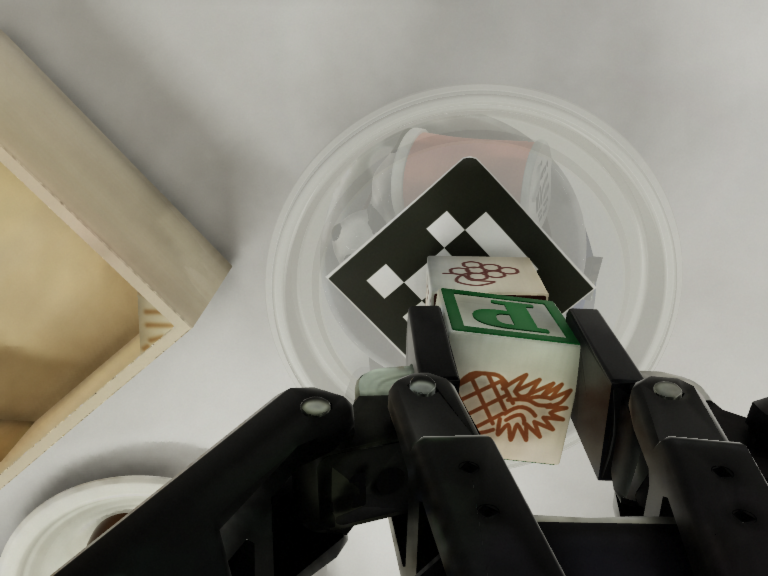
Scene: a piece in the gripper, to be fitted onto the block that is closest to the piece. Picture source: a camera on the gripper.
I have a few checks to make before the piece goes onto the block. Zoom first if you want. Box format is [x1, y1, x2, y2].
[390, 260, 630, 500]
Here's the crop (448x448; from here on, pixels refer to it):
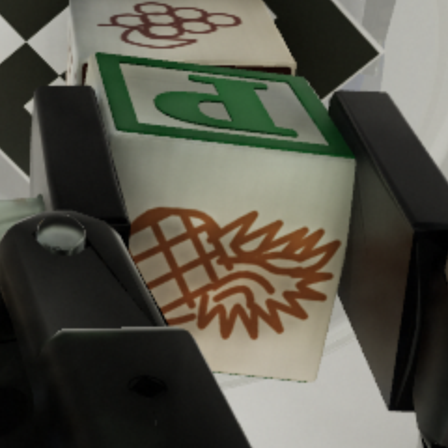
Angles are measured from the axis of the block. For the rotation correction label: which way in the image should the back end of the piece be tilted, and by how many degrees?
Left, 2°
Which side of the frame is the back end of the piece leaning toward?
Right
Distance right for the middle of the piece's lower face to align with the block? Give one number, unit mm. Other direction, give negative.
0.2
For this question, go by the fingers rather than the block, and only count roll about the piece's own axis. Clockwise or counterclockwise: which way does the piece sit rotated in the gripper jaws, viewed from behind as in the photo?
Clockwise
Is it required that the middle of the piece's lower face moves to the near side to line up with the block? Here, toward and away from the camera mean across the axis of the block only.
No
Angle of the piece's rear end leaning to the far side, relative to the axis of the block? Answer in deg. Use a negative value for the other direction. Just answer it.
-2
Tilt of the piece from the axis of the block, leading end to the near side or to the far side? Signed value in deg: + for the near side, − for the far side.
-2
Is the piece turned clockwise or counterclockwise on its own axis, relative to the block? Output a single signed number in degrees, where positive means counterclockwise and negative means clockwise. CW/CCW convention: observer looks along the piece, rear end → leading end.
-7
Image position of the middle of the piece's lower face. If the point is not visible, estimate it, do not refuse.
(180, 164)
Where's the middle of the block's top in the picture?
(180, 160)
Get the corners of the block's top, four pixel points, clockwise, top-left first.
(76, 58), (299, 62), (279, 257), (69, 253)
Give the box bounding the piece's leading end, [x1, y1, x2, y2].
[57, 49, 307, 273]
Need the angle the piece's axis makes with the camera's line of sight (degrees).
24°
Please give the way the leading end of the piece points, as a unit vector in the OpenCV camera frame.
[-0.01, -0.31, 0.95]
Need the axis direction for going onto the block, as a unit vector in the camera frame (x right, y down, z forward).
[0.02, -0.36, 0.93]
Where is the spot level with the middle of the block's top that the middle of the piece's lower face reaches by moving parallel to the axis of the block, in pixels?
(178, 157)
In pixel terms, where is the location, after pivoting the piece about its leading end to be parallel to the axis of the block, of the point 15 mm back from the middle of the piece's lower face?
(193, 216)
